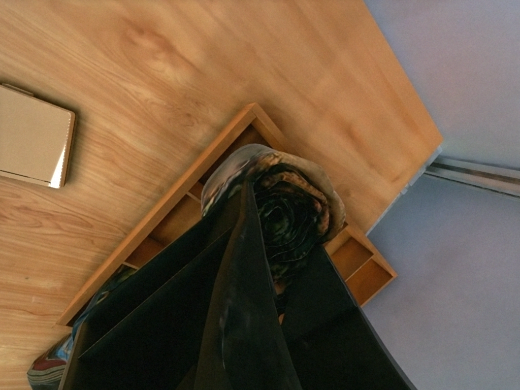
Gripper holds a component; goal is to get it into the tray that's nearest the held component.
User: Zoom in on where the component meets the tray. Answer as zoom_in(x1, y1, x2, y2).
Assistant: zoom_in(80, 20, 340, 280)
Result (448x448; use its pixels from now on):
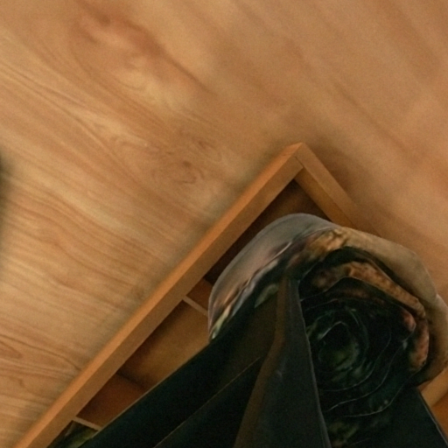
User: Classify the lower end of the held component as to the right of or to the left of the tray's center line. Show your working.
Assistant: Leading end at (298, 301), tray at (302, 286)
Gap along the axis ≈ 3.1 mm
Pushed straight in, it lands at (297, 299)
Its miss has a component of 5.4 px to the left
Scale that way ≈ 1.85 px/mm
Offset = 5.4 / 1.85 = 2.9 mm
Answer: left
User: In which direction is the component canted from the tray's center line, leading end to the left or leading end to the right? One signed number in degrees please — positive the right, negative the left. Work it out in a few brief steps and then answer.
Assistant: Leading end at (298, 301)
50 mm back along its center line: (332, 350)
If it were straight, that would be at (331, 352)
The difference has a component of 0.4 px to the right
At about 2.53 px/mm, that's 0.4 / 2.53 = 0.2 mm
Its back end leans asin(0.2 / 50) = 0° that way
Answer: 0
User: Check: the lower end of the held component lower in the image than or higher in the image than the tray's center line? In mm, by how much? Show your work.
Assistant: Leading end at (298, 301), tray at (302, 286)
Gap along the axis ≈ 3.1 mm
Pushed straight in, it lands at (297, 299)
Its miss has a component of 12.9 px toward the bottom of the picture
Scale that way ≈ 1.77 px/mm
Offset = 12.9 / 1.77 = 7.3 mm
Answer: lower, 7.3 mm
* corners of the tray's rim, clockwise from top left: (303, 165), (399, 278), (301, 377), (184, 295)
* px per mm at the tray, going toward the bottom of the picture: 1.8
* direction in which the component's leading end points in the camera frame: [-0.29, -0.36, 0.89]
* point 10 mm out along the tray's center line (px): (307, 293)
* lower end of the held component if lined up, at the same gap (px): (304, 288)
